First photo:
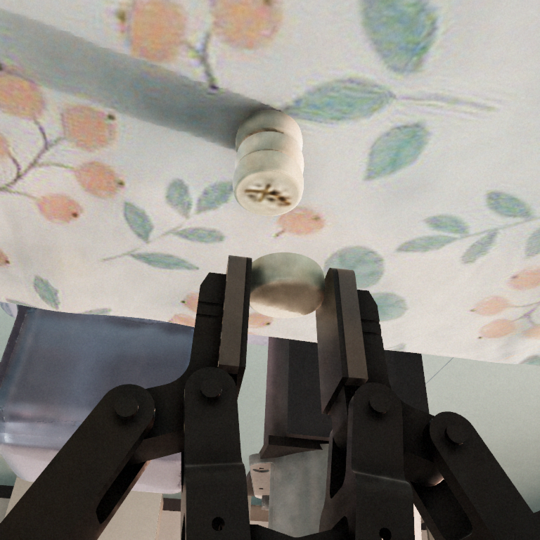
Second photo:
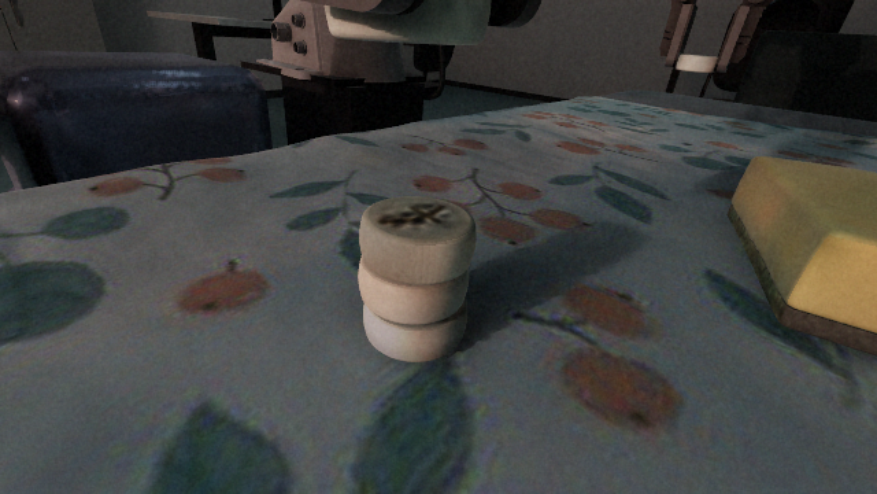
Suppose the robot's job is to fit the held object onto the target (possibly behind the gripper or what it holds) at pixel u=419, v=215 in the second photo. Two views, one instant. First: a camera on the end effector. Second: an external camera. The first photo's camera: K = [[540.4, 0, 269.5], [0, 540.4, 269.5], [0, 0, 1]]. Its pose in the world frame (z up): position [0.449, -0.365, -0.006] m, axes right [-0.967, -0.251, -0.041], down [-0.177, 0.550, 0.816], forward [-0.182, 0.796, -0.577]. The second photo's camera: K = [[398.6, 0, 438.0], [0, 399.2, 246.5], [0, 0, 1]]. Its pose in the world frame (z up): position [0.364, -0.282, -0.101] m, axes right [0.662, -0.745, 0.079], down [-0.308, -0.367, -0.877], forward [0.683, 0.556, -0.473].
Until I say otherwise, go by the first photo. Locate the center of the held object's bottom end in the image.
x=284, y=272
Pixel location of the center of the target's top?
x=267, y=194
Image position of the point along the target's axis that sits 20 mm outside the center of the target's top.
x=264, y=240
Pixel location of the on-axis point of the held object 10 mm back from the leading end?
x=284, y=300
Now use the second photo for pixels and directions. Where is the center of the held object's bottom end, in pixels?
x=408, y=41
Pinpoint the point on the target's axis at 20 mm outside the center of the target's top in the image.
x=425, y=116
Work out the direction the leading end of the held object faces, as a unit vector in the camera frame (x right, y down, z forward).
[-0.04, 0.88, 0.47]
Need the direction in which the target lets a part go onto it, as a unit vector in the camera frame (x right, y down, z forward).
[-0.08, 0.88, 0.47]
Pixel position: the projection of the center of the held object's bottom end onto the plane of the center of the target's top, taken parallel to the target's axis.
x=401, y=226
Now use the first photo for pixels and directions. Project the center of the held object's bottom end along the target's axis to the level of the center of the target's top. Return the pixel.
x=287, y=196
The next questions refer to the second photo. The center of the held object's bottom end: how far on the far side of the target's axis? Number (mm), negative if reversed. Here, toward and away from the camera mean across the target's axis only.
-6
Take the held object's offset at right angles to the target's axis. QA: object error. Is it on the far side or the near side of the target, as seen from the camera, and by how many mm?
Near side, 6 mm
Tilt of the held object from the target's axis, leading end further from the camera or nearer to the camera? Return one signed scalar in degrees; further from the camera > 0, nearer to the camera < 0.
0
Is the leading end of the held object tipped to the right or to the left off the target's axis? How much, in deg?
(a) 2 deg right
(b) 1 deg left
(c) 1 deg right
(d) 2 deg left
a
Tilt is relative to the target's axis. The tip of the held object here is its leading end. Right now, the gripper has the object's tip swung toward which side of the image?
Right
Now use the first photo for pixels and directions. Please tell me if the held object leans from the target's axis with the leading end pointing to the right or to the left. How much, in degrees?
left, 1 deg
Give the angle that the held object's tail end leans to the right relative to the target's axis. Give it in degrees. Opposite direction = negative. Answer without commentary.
1
